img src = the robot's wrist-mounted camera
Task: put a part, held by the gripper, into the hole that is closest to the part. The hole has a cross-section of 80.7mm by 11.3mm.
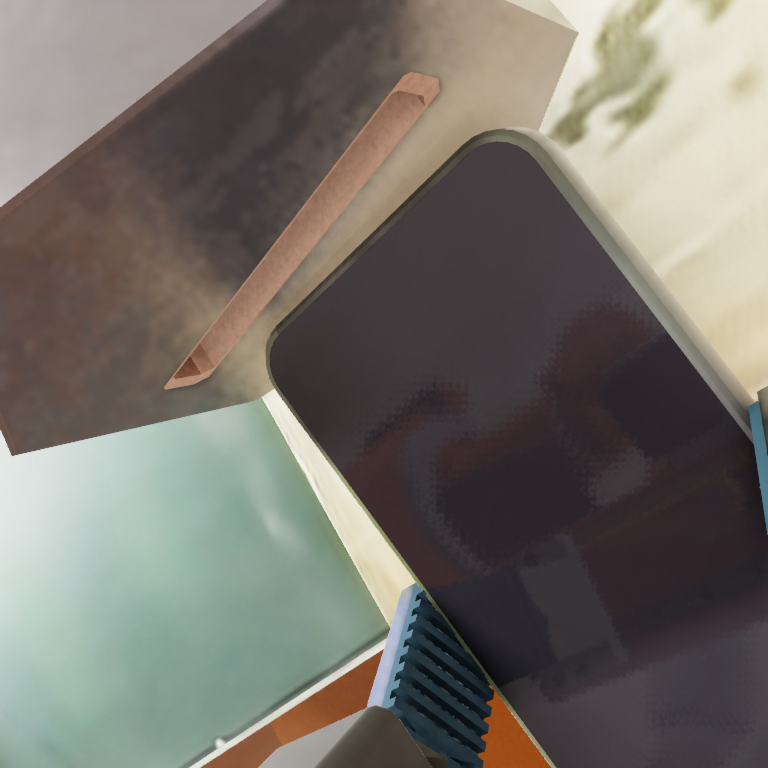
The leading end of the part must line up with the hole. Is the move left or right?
left
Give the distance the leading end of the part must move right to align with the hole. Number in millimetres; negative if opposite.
-14.7
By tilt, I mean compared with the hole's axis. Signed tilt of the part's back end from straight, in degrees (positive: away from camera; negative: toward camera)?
+12°
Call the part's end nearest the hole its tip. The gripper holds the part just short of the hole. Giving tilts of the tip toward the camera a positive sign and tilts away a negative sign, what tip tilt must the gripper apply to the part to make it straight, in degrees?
-12°
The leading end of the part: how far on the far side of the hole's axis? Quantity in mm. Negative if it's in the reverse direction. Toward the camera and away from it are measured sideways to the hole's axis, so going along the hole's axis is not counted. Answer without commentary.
4.9
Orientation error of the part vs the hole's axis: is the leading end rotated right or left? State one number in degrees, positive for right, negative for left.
-1
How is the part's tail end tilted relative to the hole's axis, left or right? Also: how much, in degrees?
right, 1°
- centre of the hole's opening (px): (288,253)
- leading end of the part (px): (370,240)
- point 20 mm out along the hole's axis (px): (343,332)
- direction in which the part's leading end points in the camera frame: [-0.59, -0.80, 0.05]
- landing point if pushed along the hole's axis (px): (354,218)
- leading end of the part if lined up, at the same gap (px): (303,275)
